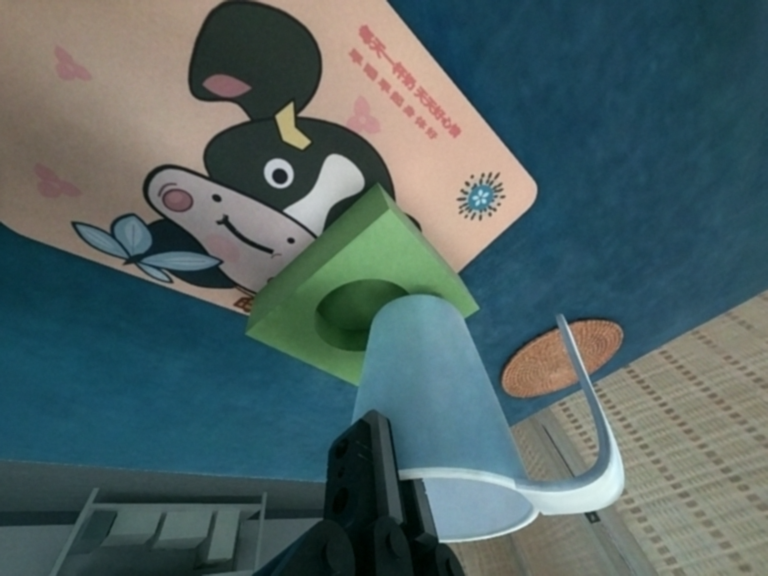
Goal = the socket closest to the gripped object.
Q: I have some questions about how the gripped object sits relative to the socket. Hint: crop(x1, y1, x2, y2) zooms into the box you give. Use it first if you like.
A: crop(150, 130, 560, 540)
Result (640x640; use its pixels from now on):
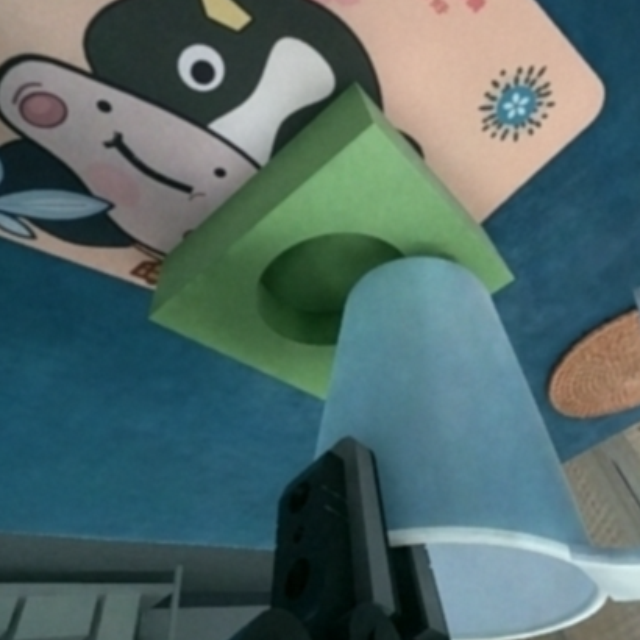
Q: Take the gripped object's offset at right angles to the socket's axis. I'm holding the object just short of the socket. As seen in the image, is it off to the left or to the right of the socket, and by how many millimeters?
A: To the right, 32 mm
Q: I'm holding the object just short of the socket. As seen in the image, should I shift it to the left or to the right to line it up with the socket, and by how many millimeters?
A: To the left, 32 mm
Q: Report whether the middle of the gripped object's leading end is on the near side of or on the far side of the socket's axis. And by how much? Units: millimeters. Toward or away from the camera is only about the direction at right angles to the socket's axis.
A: 14 mm to the far side
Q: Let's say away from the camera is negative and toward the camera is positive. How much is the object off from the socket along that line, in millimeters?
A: -14 mm
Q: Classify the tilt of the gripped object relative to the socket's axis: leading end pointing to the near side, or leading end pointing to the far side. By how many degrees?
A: 6 degrees to the far side
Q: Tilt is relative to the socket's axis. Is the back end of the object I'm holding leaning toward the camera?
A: Yes.
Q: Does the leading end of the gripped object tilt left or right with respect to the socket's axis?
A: Right
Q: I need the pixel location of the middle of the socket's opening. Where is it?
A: (337, 295)
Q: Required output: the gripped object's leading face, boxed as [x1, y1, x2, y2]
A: [348, 254, 486, 355]
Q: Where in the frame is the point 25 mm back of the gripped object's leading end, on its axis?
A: (421, 354)
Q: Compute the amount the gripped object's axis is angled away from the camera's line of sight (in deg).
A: 45
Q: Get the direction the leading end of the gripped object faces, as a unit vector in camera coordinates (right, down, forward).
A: [0.03, -0.59, 0.81]
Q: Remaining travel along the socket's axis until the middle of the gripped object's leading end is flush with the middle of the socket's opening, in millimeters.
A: 7 mm
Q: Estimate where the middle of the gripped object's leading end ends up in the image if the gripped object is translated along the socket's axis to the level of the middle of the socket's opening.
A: (412, 297)
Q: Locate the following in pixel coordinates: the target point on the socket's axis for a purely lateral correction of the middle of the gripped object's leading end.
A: (339, 307)
